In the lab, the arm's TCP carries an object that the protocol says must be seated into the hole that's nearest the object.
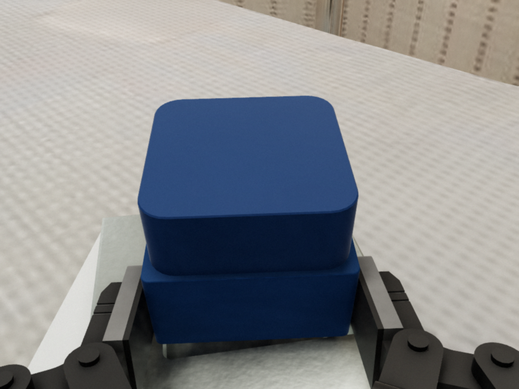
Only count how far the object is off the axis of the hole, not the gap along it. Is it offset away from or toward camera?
Toward
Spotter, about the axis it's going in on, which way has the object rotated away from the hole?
Clockwise
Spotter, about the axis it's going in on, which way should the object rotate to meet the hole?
Counterclockwise
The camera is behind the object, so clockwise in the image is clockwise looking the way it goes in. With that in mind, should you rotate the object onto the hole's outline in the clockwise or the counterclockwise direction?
Rotate it in the counterclockwise direction.
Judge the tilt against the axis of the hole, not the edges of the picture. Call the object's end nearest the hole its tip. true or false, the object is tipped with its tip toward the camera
false
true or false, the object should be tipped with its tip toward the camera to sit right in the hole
true
